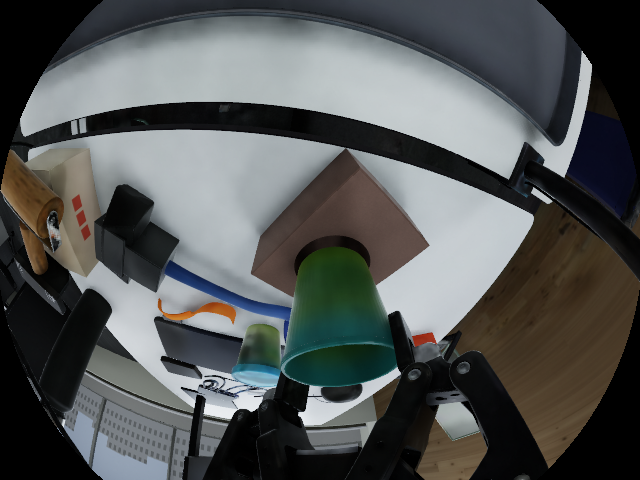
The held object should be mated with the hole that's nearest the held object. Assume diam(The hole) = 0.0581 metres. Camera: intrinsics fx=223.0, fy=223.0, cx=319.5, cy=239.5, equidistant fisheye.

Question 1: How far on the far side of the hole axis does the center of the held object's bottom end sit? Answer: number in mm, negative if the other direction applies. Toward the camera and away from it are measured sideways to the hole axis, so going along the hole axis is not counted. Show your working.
Leading end at (332, 272), hole at (332, 266)
Gap along the axis ≈ 3.2 mm
Pushed straight in, it lands at (332, 269)
Its miss has a component of 2.7 px to the far side
Scale that way ≈ 0.95 px/mm
Offset = 2.7 / 0.95 = 2.8 mm
Final answer: 2.8
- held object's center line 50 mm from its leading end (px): (339, 329)
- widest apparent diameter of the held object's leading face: 68 px
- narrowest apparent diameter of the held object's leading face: 49 px
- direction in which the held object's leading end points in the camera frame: [-0.04, -0.58, 0.81]
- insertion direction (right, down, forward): [-0.06, -0.59, 0.81]
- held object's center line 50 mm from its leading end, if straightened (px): (341, 329)
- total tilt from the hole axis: 1 degree
